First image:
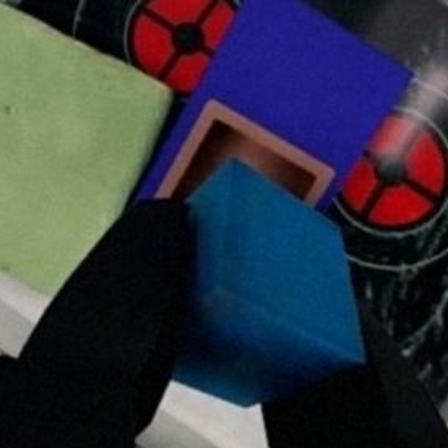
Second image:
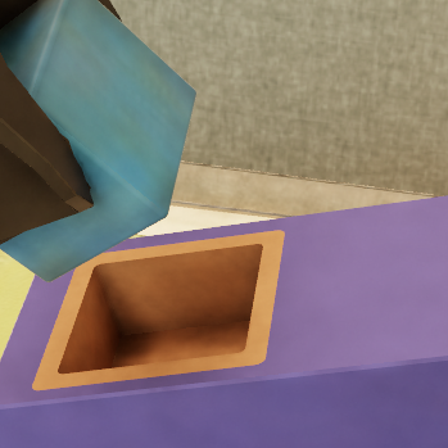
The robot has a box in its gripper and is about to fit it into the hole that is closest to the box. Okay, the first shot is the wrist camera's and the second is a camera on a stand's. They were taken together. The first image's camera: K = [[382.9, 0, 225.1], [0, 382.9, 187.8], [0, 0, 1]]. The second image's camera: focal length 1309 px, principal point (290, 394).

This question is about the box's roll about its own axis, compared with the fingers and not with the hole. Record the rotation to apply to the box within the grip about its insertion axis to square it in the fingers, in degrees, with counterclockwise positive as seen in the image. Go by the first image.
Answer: +8°

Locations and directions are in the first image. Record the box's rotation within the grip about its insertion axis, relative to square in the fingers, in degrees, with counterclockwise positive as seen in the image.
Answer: -8°

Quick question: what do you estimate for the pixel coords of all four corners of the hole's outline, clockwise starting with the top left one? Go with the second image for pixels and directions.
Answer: (94, 264), (264, 242), (244, 353), (56, 374)

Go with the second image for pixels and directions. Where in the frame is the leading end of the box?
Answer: (123, 188)

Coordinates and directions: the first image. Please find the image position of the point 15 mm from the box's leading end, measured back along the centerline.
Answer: (239, 287)

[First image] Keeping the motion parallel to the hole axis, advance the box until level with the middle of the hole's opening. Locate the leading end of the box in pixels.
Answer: (238, 200)

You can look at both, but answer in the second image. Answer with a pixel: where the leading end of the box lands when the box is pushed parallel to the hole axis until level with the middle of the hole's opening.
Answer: (164, 307)

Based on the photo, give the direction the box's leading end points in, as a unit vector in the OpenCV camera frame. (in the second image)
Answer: [0.65, 0.50, 0.57]

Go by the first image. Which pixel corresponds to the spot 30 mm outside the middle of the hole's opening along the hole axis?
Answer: (242, 234)

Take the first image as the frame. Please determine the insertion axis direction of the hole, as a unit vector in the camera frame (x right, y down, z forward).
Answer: [-0.01, -0.22, 0.98]

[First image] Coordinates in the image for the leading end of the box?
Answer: (243, 229)

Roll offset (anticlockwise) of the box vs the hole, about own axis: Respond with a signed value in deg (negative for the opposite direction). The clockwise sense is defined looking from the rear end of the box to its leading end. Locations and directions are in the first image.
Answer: -9

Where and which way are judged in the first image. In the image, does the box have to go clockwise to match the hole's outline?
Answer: No.

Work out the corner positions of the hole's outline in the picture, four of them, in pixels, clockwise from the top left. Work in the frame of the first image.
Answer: (215, 116), (318, 177), (256, 274), (156, 220)

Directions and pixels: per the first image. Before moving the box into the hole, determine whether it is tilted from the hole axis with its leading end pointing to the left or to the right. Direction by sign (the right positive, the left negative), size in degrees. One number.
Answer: 5

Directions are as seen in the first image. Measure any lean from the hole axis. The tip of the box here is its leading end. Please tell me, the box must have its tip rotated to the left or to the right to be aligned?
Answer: To the left.

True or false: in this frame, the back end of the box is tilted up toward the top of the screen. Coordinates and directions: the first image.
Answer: False

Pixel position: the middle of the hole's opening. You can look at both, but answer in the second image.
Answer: (164, 306)

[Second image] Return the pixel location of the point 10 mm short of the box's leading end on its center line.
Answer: (80, 152)

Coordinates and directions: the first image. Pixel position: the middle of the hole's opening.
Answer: (236, 199)

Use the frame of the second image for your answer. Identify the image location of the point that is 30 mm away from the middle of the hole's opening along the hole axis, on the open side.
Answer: (116, 164)
